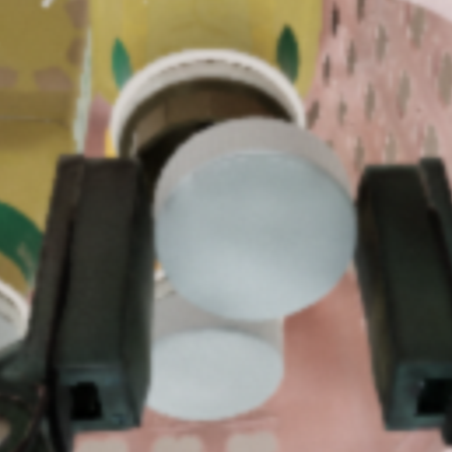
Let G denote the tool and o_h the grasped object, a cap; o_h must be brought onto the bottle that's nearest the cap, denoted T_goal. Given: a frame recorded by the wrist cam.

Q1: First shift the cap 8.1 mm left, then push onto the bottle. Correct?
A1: No. Tilt the cap's back end 13 degrees farther from the camera, pivoting on its leading end. Then make that move, and slide it straight on.
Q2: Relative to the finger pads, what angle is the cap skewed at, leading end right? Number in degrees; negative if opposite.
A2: -1
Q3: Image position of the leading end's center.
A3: [253, 205]
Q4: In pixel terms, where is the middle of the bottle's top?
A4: [211, 179]
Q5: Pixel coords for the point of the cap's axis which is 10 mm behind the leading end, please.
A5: [256, 233]
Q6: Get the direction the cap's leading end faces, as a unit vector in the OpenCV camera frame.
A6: [-0.10, -0.45, 0.89]
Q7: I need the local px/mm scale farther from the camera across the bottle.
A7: 3.6
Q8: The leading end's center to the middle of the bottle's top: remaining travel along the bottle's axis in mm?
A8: 8.5 mm
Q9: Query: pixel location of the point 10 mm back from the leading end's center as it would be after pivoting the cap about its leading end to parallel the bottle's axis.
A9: [257, 242]
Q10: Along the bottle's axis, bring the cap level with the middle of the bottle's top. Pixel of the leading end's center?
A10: [251, 176]
